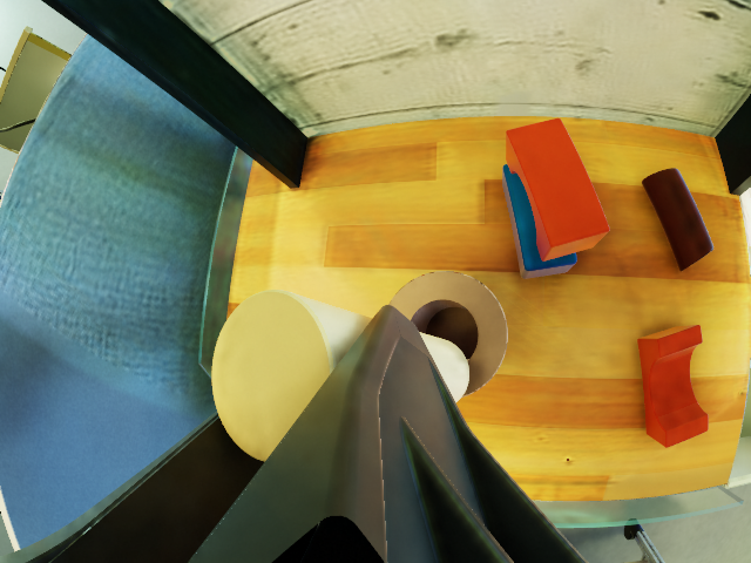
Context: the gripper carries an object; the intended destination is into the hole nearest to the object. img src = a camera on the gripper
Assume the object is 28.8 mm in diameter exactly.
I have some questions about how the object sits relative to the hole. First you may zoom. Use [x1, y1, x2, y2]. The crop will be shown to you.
[260, 270, 540, 550]
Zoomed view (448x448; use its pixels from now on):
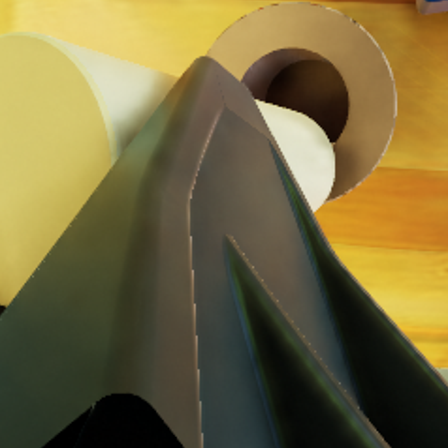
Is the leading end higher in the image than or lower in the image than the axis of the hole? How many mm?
15.2 mm lower
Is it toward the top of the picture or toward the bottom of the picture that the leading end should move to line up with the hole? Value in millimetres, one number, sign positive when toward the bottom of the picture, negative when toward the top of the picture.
-15.2
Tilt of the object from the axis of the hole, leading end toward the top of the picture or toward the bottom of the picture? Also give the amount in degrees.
6 deg down
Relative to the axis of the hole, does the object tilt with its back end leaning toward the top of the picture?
Yes
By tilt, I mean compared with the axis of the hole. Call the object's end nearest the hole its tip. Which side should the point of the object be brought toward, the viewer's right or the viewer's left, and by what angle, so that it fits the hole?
The viewer's left, 8°
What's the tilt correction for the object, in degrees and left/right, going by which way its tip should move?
8° left
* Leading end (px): (278, 167)
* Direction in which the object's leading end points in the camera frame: [0.46, 0.24, 0.85]
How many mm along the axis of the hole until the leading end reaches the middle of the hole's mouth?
Hard to tell when looking along the axis: probably 2 to 16 mm. A look from the side would help.
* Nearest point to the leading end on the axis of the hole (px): (287, 105)
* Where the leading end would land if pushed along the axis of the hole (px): (282, 165)
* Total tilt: 9 deg
